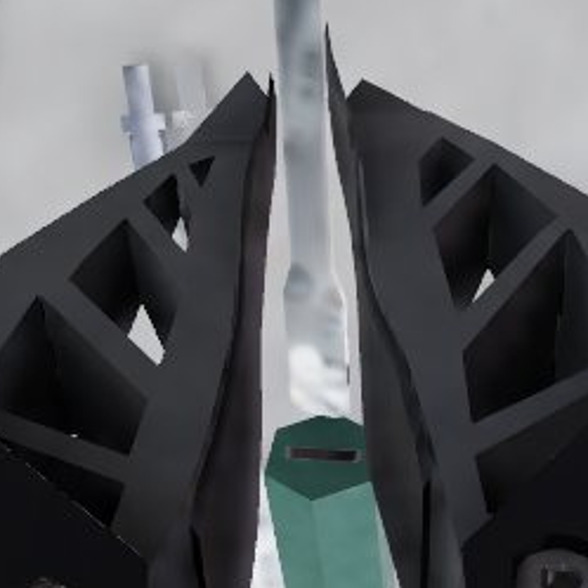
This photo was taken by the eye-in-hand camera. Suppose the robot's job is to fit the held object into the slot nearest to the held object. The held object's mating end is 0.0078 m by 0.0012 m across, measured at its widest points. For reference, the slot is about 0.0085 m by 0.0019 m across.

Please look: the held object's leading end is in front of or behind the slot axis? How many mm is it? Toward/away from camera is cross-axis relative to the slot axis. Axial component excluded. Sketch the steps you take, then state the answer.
Leading end at x=320, y=412, slot at x=322, y=454
Gap along the axis ≈ 3.1 mm
Pushed straight in, it lands at x=322, y=429
Its miss has a component of 24.5 px away from the viewer
Scale that way ≈ 5.62 px/mm
Offset = 24.5 / 5.62 = 4.4 mm
So: 4.4 mm behind
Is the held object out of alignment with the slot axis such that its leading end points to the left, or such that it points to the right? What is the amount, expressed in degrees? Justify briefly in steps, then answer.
Leading end at x=320, y=412
50 mm back along its center line: x=300, y=63
If it were straight, that would be at x=272, y=69
The difference has a component of 29.2 px to the right
At about 9.81 px/mm, that's 29.2 / 9.81 = 3.0 mm
Its tail end leans asin(3.0 / 50) = 3° that way, so its leading end points to the left
So: 3° left
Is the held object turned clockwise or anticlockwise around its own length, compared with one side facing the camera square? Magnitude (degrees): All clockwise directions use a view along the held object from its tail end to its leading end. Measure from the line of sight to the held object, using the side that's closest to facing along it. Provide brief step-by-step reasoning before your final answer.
Across its leading end, its midline runs from x=291, y=406 to x=349, y=419
Square to the camera, that would run from x=289, y=414 to x=350, y=411
So it's rolled about 22° clockwise
So: 22° clockwise
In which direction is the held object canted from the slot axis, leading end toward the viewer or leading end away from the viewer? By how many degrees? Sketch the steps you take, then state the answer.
If it were straight, the held object would be seen about 45° from end-on
It's seen about 46° from end-on
Its tail end leans 46 - 45 = 1° away from the viewer, so its leading end points toward the viewer
So: 1° toward
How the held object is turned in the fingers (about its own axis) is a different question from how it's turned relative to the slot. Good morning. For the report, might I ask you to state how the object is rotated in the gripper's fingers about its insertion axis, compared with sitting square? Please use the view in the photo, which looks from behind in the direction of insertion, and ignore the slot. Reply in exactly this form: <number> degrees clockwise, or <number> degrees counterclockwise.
21 degrees clockwise
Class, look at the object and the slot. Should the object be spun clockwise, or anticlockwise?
anticlockwise
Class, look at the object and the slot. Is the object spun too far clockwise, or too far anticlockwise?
clockwise
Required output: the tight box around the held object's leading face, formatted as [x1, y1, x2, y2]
[291, 403, 349, 421]
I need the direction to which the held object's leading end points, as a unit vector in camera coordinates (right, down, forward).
[-0.02, 0.70, 0.71]
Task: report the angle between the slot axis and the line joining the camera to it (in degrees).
43
